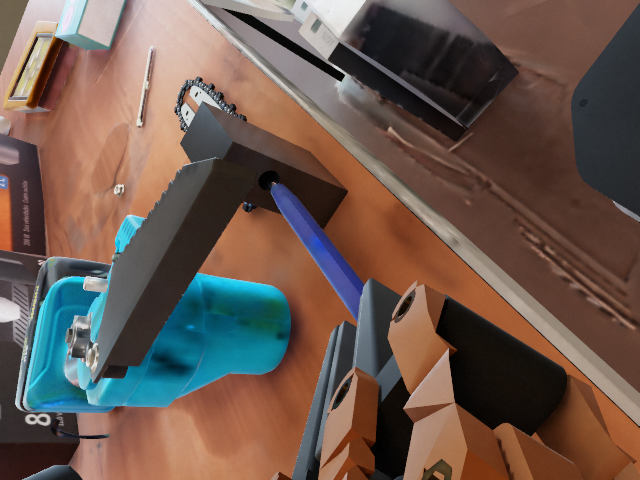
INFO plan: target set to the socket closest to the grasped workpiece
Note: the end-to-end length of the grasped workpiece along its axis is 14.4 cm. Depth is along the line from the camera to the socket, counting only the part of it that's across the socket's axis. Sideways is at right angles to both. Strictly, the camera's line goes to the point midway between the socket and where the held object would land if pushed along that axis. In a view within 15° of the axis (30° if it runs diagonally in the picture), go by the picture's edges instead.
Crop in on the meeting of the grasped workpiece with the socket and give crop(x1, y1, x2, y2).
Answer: crop(220, 150, 320, 250)
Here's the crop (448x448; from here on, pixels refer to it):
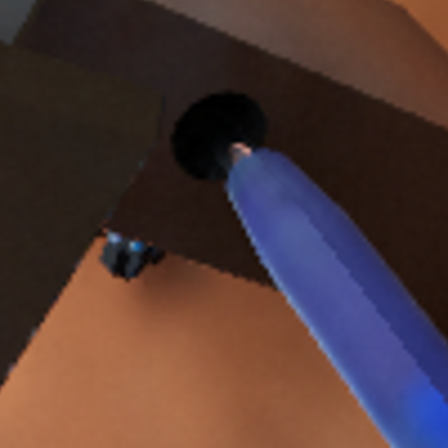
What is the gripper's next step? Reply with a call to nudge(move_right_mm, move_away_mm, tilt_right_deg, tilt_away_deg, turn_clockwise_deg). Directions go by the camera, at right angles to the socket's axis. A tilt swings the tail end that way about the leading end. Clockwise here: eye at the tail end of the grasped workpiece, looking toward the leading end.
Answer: nudge(-0.5, 0.3, -1, 6, 0)
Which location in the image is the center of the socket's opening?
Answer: (219, 136)
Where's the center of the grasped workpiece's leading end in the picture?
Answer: (234, 148)
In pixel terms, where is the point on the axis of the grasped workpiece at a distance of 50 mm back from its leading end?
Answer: (427, 386)
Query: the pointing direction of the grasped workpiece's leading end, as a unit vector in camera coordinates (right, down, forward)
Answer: [-0.40, -0.50, 0.77]
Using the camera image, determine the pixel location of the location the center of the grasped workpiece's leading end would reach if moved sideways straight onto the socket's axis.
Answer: (232, 152)
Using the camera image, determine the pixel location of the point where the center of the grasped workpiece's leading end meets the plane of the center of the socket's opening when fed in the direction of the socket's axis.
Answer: (221, 132)
